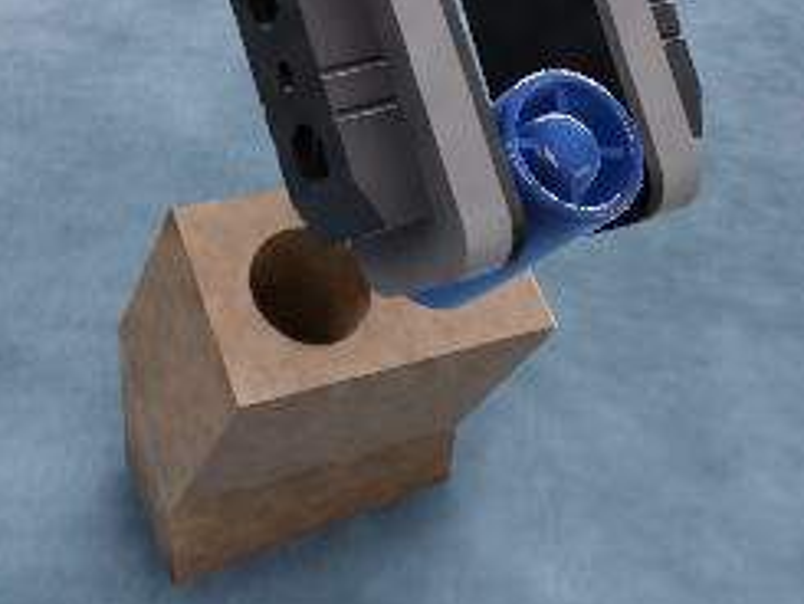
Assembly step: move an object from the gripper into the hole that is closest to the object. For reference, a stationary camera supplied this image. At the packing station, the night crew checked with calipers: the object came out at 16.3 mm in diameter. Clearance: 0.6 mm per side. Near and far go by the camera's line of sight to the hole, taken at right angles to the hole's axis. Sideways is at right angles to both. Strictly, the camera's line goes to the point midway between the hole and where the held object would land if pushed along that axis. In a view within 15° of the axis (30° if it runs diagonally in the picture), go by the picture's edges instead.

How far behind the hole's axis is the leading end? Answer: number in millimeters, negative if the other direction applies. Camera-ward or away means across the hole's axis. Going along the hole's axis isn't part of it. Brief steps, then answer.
Leading end at [433, 239], hole at [311, 284]
Gap along the axis ≈ 31.8 mm
Pushed straight in, it lands at [345, 355]
Its miss has a component of 36.8 px toward the viewer
Scale that way ≈ 6.49 px/mm
Offset = 36.8 / 6.49 = 5.7 mm
So: -5.7
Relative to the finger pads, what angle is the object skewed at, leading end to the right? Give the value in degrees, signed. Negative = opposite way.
0
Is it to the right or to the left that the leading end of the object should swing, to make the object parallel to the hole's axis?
right
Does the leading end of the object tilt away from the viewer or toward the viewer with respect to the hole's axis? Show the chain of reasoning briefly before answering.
Leading end at [433, 239]
30 mm back along its center line: [575, 144]
If it were straight, that would be at [548, 89]
The difference has a component of 25.6 px toward the viewer
At about 7.54 px/mm, that's 25.6 / 7.54 = 3.4 mm
Its back end leans asin(3.4 / 30) = 7° that way, so its leading end points away from the viewer
So: away
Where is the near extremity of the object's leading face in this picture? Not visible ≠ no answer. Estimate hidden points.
[396, 292]
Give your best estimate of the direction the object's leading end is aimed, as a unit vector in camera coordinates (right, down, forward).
[-0.37, 0.42, 0.83]
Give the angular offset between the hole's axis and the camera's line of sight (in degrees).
32 deg
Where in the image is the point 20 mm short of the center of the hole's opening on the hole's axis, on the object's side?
[358, 211]
